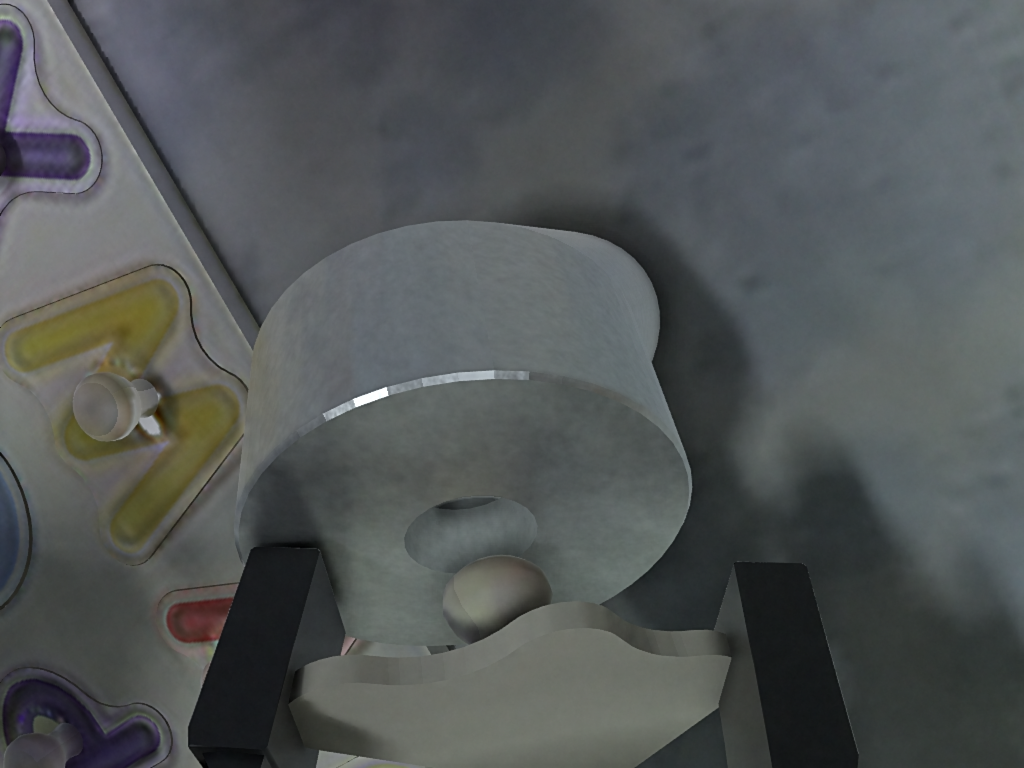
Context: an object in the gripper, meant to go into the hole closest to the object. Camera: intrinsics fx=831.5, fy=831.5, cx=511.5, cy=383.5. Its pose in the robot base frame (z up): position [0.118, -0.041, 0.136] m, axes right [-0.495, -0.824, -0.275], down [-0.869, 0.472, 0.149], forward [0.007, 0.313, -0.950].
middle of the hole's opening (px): (471, 536)
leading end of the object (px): (492, 574)
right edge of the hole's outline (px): (537, 526)
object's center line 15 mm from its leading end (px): (513, 693)
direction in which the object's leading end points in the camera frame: [-0.16, -0.65, 0.75]
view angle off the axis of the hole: 56.0 degrees
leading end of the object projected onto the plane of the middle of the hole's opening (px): (490, 561)
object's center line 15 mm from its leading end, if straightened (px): (511, 699)
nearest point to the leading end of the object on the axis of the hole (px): (473, 550)
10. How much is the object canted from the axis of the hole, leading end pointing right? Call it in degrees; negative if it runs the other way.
-1.3
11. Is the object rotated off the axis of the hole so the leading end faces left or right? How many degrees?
left, 1.3 degrees
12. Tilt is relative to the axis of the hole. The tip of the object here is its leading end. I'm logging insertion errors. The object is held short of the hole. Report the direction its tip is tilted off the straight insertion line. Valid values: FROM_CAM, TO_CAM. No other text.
FROM_CAM
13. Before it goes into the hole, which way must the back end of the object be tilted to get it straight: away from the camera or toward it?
The back end must be tilted 4.7° away from the camera.
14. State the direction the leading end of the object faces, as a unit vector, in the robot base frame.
[0.65, 0.06, -0.76]
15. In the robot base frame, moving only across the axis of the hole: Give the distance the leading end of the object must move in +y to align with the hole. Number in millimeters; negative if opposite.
-1.3
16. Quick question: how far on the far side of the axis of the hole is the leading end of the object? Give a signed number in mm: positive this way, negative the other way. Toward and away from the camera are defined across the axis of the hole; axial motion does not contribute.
5.7
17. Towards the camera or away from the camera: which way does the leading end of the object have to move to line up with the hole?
towards
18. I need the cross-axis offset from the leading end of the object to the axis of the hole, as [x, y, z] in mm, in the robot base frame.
[4.2, -1.3, 4.0]
